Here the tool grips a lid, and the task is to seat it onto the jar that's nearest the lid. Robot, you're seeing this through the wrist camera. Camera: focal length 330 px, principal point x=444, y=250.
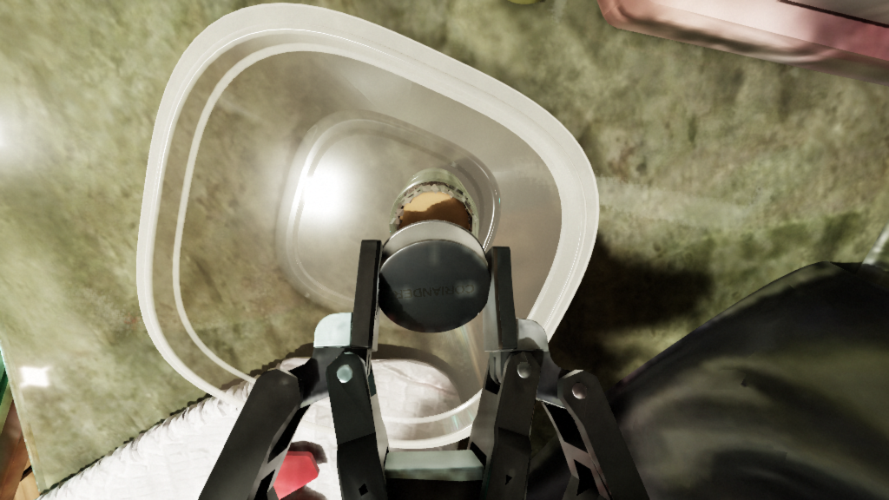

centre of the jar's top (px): x=434, y=233
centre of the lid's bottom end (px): x=432, y=269
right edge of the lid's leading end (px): x=486, y=267
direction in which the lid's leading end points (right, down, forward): [-0.08, -0.51, 0.86]
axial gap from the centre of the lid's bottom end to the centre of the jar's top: 7.9 mm
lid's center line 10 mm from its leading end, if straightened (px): x=432, y=278
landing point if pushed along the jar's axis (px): x=432, y=262
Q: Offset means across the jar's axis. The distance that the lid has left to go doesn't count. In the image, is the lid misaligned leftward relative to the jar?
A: Yes
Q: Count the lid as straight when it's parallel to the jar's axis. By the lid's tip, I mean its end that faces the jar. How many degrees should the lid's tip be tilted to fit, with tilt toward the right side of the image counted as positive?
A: 3°
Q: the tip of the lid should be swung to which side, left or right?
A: right
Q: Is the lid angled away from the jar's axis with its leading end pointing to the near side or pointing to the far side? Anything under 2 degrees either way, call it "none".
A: near side
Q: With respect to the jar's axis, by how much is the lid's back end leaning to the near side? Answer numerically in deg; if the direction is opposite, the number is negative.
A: -12
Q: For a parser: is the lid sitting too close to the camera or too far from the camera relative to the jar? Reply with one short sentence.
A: It is too far from the camera.
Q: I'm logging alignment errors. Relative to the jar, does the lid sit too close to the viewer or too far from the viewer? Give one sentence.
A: It sits too far from the viewer.
